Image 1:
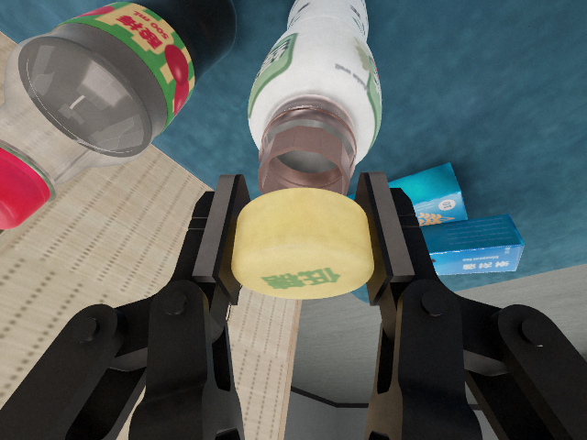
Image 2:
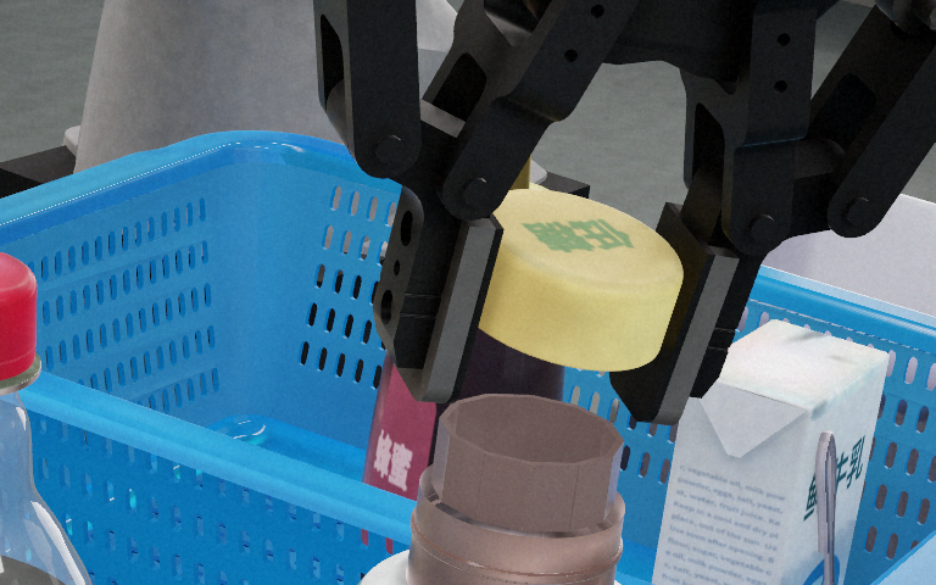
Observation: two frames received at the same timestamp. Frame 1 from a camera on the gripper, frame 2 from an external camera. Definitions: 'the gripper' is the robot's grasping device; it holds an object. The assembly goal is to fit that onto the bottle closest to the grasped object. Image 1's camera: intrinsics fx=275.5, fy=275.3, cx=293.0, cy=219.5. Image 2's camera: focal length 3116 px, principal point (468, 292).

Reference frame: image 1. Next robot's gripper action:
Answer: Tilt the object's rear end 7° left and 7° toward the camera, pivoting on its leading end. Shift the object 2 mm left and 2 mm away from the camera. Then slide it straight on.
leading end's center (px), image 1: (301, 228)
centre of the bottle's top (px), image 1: (302, 186)
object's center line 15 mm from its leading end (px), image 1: (302, 272)
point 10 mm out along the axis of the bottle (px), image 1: (299, 205)
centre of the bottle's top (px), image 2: (531, 428)
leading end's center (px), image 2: (555, 316)
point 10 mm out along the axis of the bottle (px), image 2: (539, 379)
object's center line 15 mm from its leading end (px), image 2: (578, 245)
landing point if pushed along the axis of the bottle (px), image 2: (539, 425)
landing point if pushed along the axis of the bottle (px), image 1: (308, 182)
